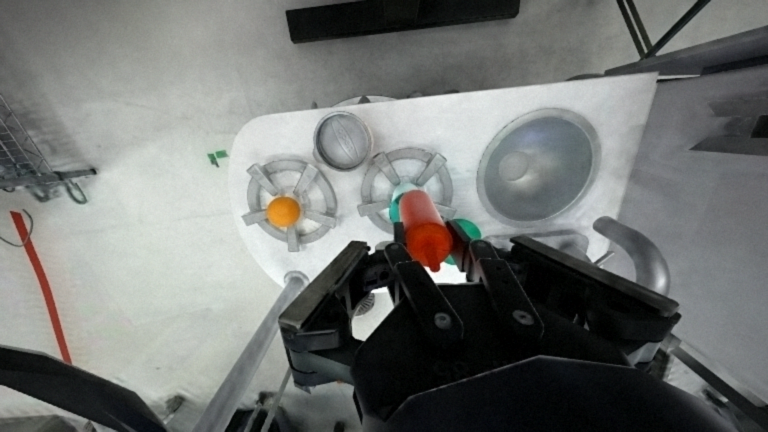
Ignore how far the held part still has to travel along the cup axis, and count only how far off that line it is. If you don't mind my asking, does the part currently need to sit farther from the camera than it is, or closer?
farther
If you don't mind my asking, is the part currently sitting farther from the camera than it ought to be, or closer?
closer
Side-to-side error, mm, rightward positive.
7 mm
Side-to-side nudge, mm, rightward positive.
-7 mm
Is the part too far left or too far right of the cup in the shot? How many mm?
Right, 7 mm
